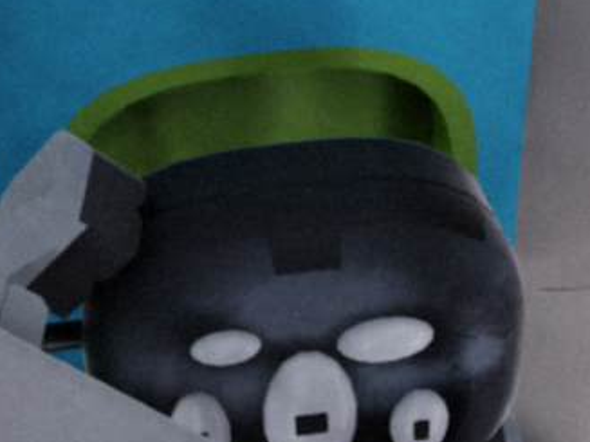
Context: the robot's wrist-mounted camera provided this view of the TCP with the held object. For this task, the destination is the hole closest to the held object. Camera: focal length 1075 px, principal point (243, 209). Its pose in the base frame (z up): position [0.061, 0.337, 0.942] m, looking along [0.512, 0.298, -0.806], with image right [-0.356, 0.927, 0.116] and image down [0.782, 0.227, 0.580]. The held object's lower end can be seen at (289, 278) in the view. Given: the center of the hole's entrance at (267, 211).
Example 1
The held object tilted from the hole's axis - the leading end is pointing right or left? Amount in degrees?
Right, 1°
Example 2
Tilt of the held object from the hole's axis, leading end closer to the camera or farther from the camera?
Farther
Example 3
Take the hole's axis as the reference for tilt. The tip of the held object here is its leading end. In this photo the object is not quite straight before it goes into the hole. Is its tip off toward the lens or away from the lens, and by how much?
Away from the lens, 3°
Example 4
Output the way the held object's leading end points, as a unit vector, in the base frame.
[0.03, 0.03, -1.00]
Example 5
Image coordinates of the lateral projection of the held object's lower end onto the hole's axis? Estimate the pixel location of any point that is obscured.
(284, 283)
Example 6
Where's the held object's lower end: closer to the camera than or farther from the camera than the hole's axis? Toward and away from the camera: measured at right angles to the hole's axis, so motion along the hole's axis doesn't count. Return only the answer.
Closer
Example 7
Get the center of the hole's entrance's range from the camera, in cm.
19.5 cm
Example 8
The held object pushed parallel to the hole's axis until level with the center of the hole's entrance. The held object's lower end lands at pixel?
(272, 206)
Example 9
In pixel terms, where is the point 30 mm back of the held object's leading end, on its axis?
(317, 405)
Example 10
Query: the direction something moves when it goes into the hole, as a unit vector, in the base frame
[0.00, 0.00, -1.00]
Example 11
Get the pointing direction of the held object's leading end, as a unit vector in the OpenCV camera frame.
[-0.10, -0.55, 0.83]
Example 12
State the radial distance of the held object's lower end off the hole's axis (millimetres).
1.3 mm
